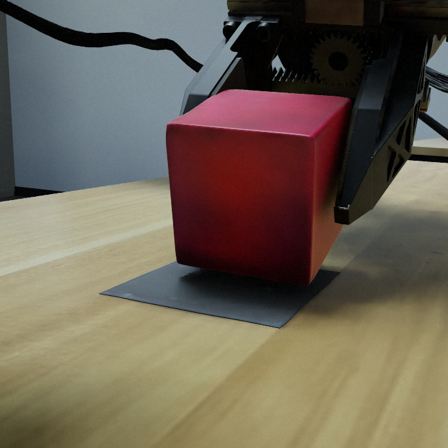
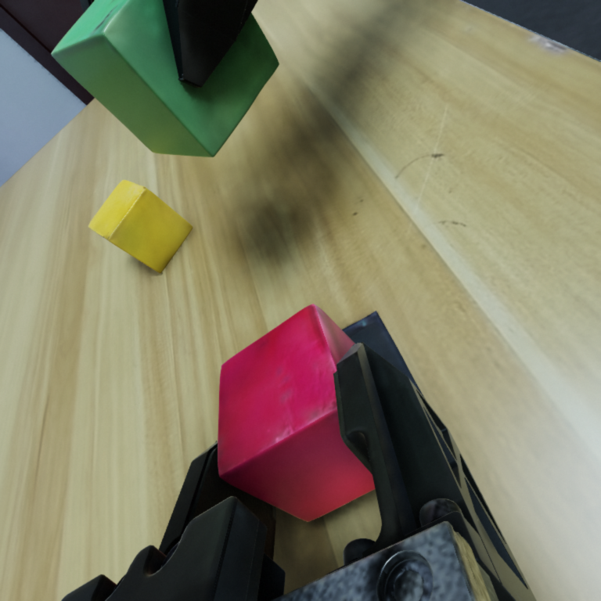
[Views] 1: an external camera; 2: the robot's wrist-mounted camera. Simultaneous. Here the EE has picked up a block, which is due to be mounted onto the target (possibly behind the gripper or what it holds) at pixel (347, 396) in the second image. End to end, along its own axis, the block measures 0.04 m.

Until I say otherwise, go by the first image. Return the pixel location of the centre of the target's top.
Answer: (230, 282)
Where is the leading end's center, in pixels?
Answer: (265, 243)
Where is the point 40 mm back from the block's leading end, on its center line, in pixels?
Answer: (262, 108)
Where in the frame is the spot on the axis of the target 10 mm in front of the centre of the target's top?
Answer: (231, 246)
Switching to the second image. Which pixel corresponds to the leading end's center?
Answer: (346, 438)
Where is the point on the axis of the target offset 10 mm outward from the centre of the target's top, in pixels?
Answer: (336, 388)
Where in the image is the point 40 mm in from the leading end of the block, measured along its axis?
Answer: (271, 379)
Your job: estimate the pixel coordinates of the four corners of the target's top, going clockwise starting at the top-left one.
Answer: (276, 367), (375, 307), (447, 436), (315, 500)
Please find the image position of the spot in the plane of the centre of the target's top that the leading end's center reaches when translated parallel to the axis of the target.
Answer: (356, 442)
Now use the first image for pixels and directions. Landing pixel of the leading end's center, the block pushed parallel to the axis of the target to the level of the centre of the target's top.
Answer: (263, 270)
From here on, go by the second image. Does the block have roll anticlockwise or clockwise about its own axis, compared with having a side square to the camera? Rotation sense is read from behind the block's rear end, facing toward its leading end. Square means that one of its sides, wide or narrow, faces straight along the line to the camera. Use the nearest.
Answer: Clockwise
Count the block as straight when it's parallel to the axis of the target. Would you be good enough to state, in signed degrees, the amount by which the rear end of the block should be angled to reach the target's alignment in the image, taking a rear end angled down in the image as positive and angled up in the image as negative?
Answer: +8°
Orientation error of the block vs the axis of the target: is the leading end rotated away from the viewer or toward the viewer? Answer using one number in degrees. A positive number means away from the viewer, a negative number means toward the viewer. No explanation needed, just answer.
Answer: -13
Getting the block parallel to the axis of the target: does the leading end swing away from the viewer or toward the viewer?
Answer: Away
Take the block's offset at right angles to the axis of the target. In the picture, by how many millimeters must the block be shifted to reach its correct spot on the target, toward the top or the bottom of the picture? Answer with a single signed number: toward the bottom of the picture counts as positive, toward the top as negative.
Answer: -13 mm
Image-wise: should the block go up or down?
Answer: Up
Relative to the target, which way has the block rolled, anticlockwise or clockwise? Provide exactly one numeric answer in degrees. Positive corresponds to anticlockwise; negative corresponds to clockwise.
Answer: 1
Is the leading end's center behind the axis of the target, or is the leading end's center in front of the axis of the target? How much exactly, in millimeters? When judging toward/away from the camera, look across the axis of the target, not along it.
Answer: In front, 11 mm
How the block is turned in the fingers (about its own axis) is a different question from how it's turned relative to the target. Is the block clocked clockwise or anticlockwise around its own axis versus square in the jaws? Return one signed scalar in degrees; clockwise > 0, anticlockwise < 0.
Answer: 0
